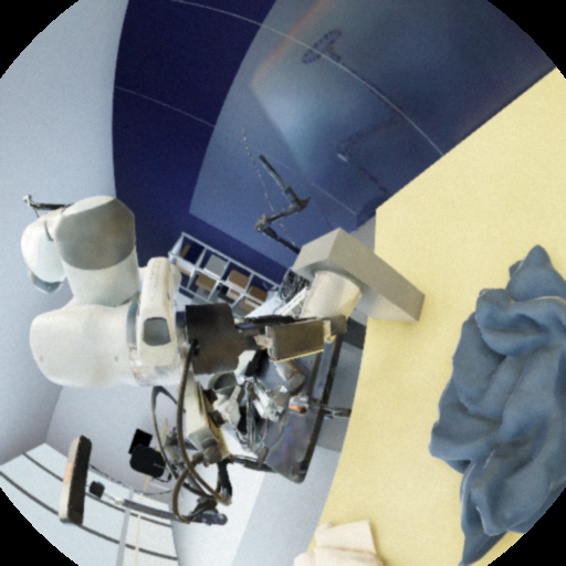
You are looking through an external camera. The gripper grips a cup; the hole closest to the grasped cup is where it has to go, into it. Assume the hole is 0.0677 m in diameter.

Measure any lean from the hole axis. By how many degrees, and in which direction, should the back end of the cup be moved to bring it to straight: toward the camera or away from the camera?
3°, away from the camera
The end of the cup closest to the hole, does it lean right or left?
It leans right.
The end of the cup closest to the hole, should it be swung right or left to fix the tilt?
It should be swung left.
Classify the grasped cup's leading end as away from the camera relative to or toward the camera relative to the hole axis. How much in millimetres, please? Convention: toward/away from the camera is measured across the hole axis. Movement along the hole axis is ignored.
Can't tell exactly from this view: probably between 21 mm toward and 2 mm toward. A closer look or another angle would help.
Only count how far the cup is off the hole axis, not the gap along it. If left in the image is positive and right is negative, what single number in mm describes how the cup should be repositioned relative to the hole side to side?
+4 mm
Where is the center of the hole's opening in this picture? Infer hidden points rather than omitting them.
[336, 282]
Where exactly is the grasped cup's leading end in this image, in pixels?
[338, 285]
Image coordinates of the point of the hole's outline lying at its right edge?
[360, 291]
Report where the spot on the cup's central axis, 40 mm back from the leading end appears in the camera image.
[325, 312]
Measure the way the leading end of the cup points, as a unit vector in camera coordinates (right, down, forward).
[0.49, -0.83, 0.27]
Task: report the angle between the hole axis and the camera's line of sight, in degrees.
71°
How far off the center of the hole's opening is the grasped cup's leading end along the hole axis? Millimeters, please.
6 mm
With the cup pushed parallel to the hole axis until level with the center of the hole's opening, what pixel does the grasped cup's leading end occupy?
[340, 281]
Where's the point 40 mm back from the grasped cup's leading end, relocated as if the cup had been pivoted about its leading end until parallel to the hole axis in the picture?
[327, 313]
